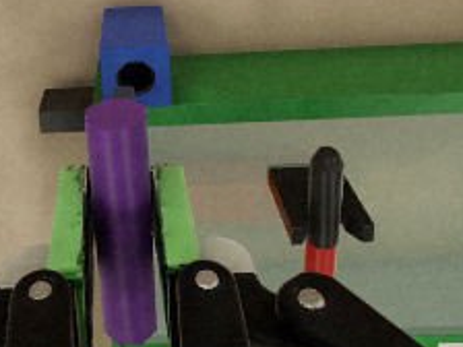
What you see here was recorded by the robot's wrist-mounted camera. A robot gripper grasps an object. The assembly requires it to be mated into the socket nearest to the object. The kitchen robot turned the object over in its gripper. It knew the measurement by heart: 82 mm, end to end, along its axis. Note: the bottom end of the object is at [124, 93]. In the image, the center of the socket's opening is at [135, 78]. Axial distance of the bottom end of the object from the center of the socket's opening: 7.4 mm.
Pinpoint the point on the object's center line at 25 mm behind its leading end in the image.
[124, 126]
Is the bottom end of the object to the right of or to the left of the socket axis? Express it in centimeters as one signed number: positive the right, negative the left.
-0.48
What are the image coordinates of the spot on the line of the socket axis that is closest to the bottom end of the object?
[136, 87]
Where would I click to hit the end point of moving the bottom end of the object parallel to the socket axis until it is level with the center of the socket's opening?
[124, 84]
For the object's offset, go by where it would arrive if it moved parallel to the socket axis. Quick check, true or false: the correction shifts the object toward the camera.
True
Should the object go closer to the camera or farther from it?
Closer
